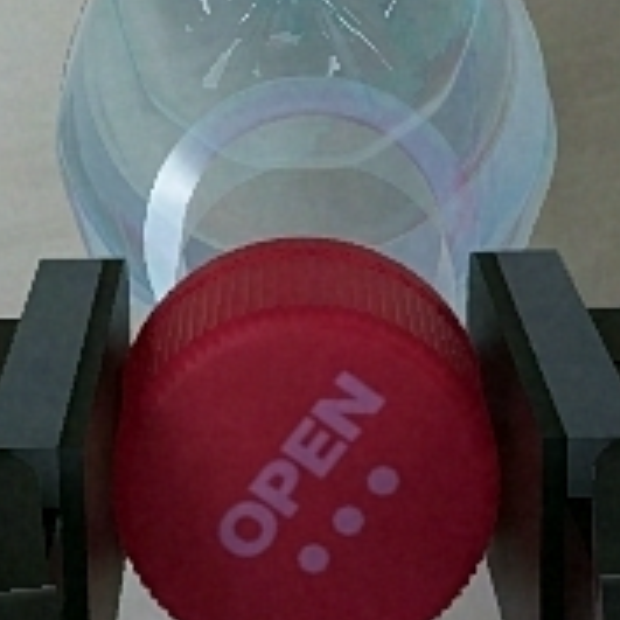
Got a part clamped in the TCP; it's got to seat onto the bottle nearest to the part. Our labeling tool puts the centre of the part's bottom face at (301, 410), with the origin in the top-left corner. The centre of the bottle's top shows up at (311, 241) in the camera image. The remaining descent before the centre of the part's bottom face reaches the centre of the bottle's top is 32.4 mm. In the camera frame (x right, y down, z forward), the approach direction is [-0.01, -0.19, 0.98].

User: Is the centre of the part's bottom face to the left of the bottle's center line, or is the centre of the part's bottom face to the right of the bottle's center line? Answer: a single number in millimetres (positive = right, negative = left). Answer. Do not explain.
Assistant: -1.5

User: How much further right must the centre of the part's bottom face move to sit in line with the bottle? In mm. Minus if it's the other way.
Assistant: 1.5

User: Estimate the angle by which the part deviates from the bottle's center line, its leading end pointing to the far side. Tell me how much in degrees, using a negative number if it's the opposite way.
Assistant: 1

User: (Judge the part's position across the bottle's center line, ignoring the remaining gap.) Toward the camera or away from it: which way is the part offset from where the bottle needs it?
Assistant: Away

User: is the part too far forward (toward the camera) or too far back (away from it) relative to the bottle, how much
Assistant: too far back, 2.4 mm
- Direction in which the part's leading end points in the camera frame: [-0.02, -0.18, 0.98]
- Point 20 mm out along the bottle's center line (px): (316, 321)
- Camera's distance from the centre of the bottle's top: 18.6 cm
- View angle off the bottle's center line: 20°
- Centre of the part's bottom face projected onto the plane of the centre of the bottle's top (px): (296, 266)
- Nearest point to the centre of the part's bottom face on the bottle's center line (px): (319, 380)
